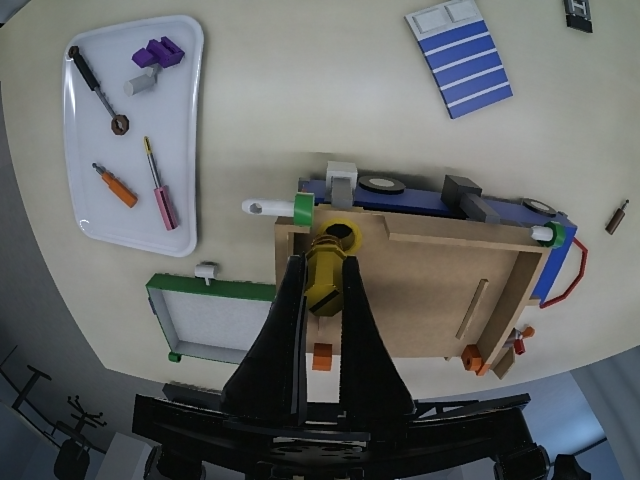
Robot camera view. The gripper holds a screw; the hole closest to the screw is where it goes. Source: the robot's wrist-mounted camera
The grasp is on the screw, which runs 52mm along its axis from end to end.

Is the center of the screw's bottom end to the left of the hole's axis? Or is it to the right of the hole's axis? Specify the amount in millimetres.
6.9 mm left
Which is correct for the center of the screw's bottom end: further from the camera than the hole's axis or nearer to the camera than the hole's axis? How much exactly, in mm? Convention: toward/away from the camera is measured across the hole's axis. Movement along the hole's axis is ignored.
3.5 mm further
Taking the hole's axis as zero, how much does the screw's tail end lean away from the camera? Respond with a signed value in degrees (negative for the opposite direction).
-0.1
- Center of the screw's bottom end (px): x=327, y=244
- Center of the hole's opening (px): x=338, y=239
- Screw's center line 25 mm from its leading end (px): x=325, y=268
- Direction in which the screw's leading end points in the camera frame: [0.05, -0.47, 0.88]
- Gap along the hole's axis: 0.8 mm
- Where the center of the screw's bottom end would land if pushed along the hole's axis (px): x=327, y=244
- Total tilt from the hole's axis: 0.3°
